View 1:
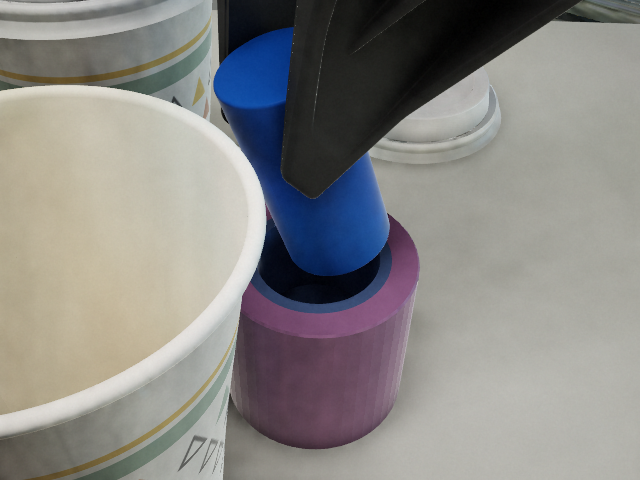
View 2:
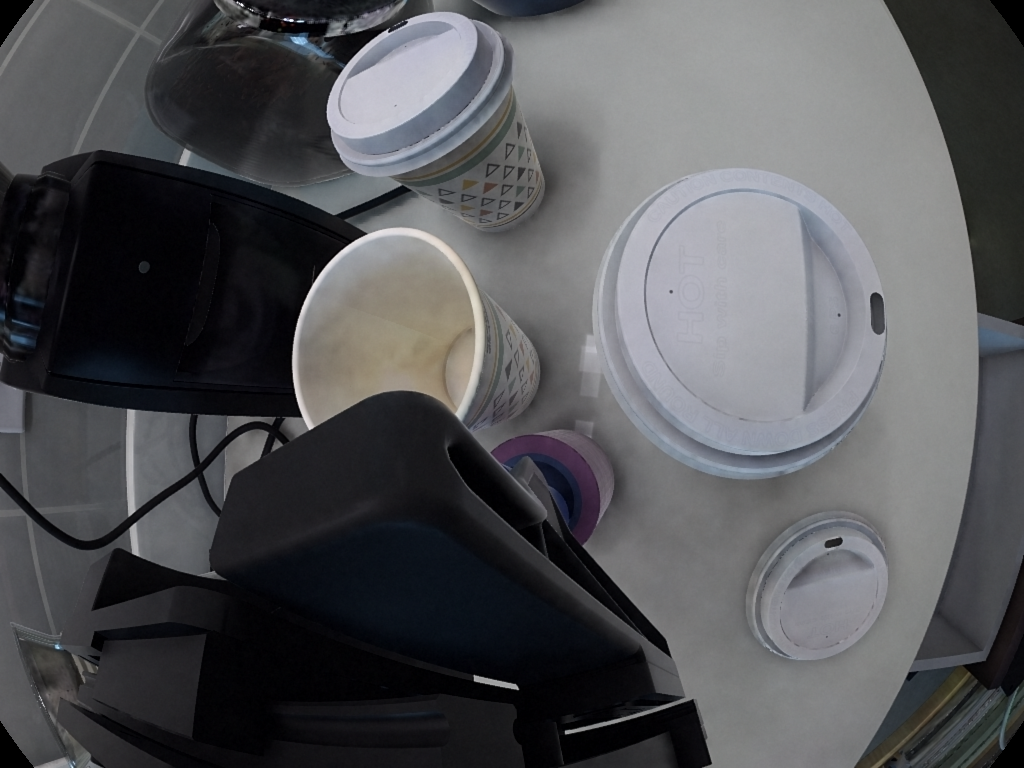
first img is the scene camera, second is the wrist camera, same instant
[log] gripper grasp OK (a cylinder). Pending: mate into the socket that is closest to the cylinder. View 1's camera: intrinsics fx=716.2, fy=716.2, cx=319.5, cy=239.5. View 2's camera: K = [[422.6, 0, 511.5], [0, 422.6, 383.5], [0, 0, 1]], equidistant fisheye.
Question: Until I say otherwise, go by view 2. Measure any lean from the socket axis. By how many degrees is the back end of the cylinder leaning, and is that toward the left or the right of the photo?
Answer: 2°, toward the left.
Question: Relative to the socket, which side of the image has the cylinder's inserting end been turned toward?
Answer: Right
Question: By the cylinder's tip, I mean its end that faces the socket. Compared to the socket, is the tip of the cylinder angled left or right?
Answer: Right.
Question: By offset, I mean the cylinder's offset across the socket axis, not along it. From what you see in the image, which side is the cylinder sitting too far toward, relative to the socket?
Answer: The right
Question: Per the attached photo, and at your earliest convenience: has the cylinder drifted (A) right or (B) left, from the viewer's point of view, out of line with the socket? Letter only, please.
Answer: A
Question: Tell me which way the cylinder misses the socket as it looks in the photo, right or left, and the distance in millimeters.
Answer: Right, 2.3 millimeters
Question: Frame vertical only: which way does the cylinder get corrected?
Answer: Toward the top
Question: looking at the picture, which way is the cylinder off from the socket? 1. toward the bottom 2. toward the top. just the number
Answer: 1
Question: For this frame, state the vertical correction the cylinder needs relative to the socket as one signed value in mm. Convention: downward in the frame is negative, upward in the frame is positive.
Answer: +5.9 mm
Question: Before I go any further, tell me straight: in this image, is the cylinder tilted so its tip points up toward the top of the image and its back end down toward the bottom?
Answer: No
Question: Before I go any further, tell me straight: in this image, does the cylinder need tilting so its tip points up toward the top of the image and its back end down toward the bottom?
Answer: Yes
